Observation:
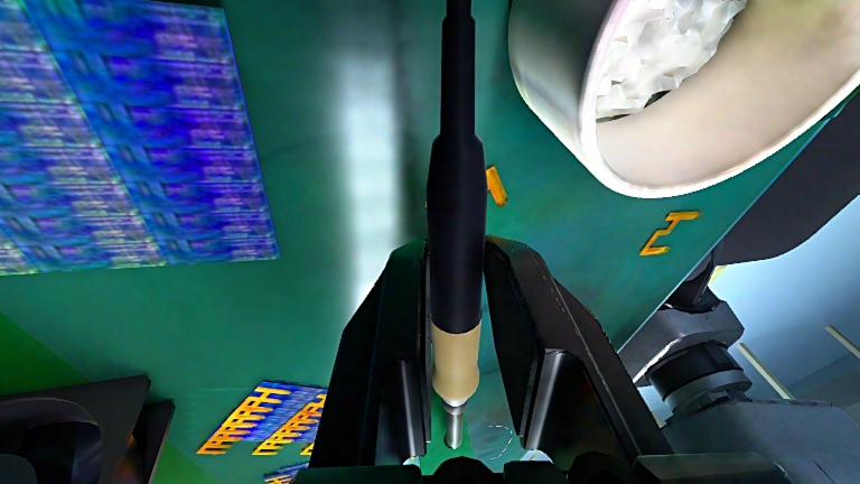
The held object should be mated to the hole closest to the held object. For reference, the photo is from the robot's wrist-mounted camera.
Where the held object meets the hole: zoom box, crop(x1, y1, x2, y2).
crop(390, 364, 510, 484)
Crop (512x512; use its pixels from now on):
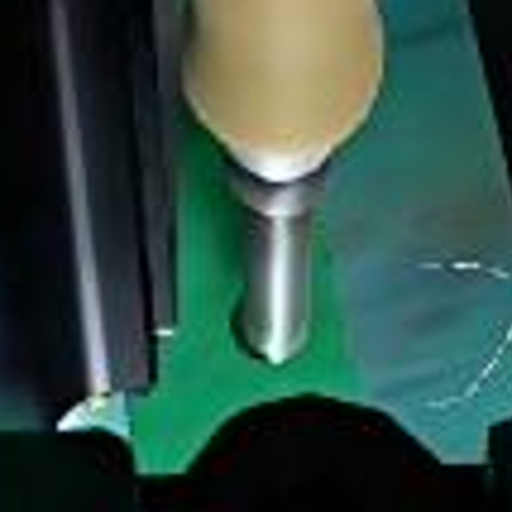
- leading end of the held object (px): (276, 357)
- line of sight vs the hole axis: 15°
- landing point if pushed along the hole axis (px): (276, 362)
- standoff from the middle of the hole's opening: 1.9 mm
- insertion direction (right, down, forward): [0.05, 0.70, 0.71]
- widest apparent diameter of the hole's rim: 73 px
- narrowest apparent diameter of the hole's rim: 65 px

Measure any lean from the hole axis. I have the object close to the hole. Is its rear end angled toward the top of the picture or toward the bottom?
Top

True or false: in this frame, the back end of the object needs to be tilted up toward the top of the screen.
False

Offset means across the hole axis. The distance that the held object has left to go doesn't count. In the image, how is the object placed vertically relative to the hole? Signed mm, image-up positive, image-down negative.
-4.6 mm

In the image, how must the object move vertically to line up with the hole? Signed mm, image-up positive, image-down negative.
+4.6 mm
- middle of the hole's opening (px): (262, 323)
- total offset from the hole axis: 4.9 mm
